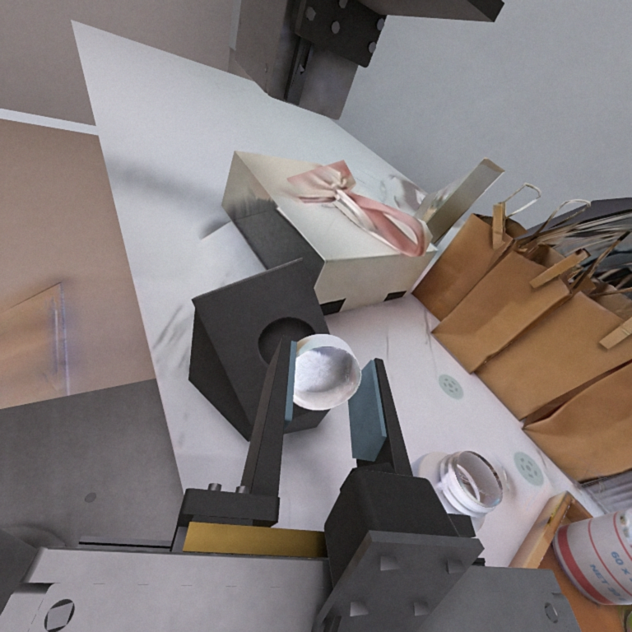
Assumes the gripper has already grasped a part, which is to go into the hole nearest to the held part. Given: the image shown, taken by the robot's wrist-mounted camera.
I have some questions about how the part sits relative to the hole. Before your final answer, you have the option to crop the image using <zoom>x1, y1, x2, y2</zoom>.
<zoom>200, 260, 390, 450</zoom>
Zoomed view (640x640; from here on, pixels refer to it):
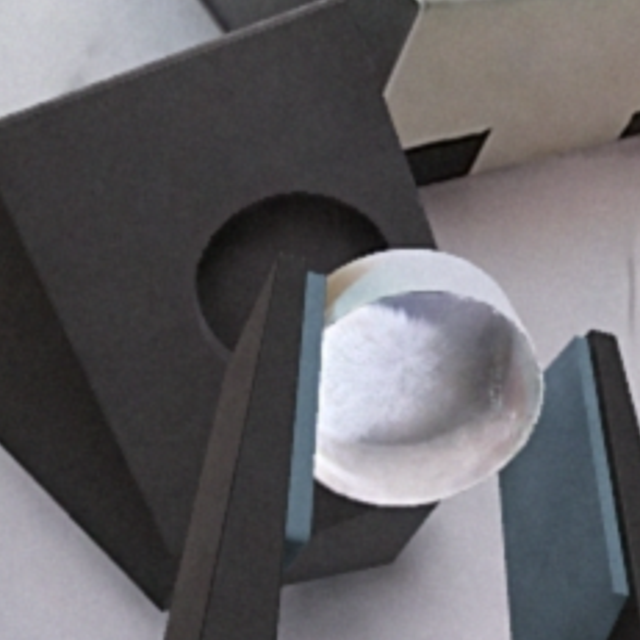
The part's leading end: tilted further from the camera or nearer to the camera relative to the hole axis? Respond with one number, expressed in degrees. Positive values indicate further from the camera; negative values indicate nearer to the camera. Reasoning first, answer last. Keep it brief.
If it were straight, the part would be seen about 24° from end-on
It's seen about 36° from end-on
Its rear end leans 36 - 24 = 12° further from the camera, so its leading end points nearer to the camera
Answer: -12
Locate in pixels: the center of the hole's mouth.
(298, 292)
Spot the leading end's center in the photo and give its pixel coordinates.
(401, 351)
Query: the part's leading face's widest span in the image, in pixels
237
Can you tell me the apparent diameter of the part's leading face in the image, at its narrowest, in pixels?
194
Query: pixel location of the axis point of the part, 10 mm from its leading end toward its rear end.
(411, 389)
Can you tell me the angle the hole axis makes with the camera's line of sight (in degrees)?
19
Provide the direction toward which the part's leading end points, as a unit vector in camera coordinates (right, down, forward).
[-0.13, -0.43, 0.90]
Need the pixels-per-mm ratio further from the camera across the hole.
4.8
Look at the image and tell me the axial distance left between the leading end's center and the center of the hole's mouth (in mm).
38.1
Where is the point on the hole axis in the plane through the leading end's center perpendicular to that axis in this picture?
(311, 368)
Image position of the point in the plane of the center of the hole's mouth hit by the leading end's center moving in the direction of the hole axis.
(371, 279)
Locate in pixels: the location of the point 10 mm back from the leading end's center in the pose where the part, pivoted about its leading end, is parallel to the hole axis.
(412, 376)
